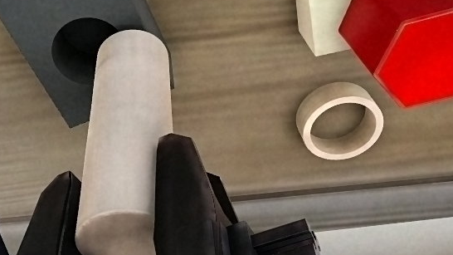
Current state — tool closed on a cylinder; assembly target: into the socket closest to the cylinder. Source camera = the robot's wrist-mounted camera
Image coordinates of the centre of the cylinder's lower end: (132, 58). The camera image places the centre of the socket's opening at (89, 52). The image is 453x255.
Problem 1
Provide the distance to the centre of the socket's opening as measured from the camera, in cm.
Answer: 21.3 cm
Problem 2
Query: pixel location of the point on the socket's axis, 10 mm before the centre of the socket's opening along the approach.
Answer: (87, 63)
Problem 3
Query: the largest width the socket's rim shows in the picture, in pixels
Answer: 76 px
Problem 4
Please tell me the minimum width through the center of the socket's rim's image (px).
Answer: 67 px
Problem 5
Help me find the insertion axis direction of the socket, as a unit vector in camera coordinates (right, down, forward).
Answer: [0.00, -0.52, 0.85]
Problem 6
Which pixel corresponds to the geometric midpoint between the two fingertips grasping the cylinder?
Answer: (130, 173)
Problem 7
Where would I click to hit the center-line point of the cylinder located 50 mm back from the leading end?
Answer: (128, 145)
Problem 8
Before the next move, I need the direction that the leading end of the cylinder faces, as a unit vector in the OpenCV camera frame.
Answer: [0.02, -0.64, 0.77]
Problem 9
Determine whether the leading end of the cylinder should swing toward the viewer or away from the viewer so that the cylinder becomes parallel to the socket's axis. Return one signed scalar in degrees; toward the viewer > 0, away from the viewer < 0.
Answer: -9
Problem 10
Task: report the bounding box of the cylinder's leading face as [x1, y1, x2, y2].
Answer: [97, 28, 168, 85]
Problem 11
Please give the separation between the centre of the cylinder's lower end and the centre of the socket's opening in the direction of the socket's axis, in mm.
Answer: 3.3 mm
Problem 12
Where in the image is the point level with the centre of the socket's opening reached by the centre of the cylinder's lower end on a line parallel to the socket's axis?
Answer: (133, 54)
